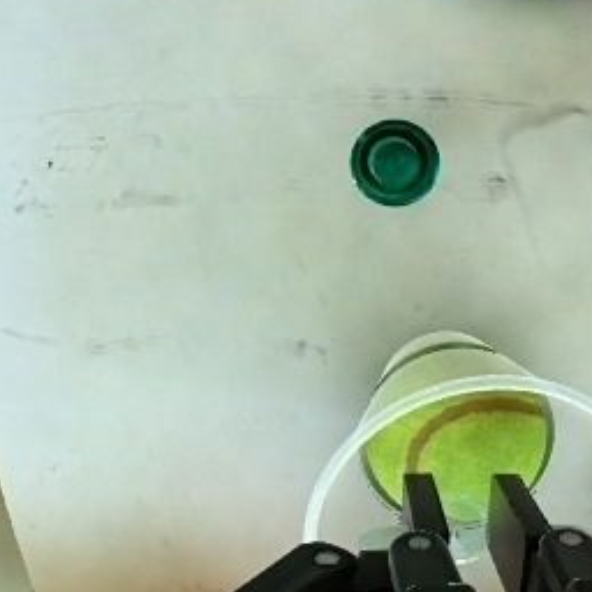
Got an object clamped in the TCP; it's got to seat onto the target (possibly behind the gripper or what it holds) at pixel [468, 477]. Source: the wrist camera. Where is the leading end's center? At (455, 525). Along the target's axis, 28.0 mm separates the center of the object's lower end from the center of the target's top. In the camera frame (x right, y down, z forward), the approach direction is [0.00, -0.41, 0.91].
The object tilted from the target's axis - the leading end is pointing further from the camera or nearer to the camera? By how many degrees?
Further, 5°
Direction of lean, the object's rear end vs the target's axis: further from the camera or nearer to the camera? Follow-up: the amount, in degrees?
Nearer, 5°
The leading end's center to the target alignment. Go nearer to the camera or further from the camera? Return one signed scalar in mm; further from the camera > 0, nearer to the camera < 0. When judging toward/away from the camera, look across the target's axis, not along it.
+3
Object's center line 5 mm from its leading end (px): (458, 534)
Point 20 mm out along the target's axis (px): (477, 512)
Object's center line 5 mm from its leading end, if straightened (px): (457, 535)
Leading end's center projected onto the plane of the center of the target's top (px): (445, 474)
